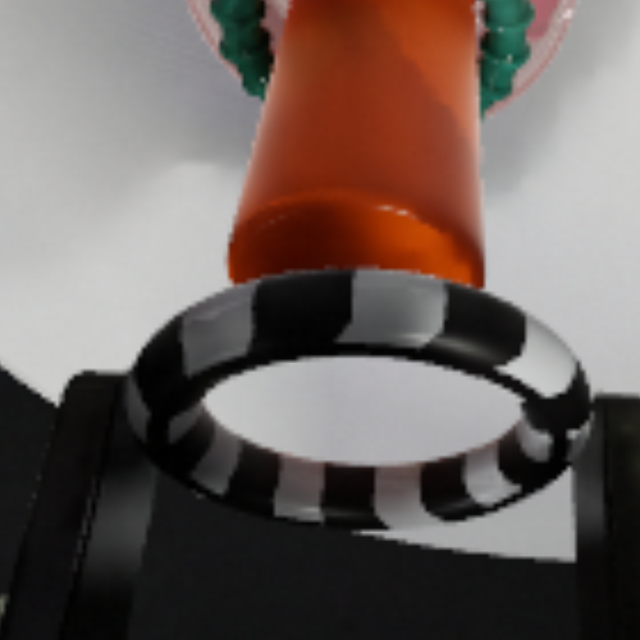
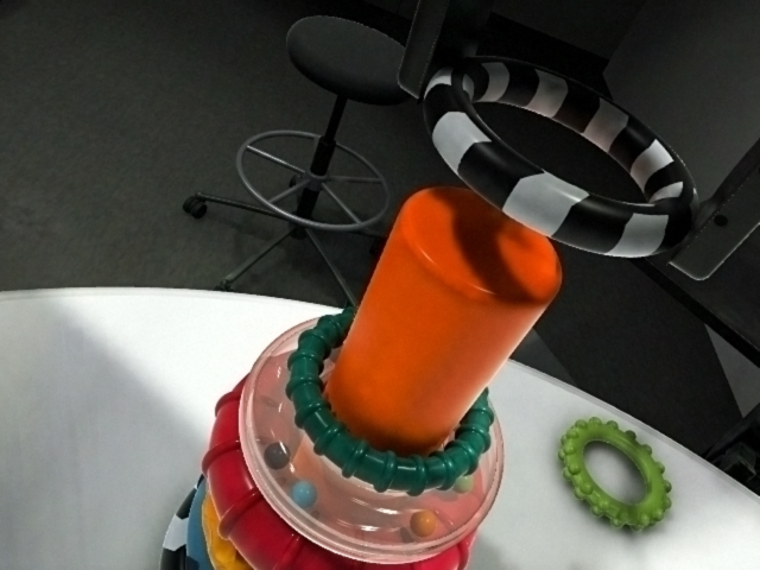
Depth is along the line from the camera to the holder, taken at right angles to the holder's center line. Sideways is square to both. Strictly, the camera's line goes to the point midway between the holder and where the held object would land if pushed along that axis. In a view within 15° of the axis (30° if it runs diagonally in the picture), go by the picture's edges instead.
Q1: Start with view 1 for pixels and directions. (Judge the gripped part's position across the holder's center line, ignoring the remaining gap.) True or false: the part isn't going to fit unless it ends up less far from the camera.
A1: False
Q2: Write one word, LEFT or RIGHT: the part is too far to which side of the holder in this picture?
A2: RIGHT
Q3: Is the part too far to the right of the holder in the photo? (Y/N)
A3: Y
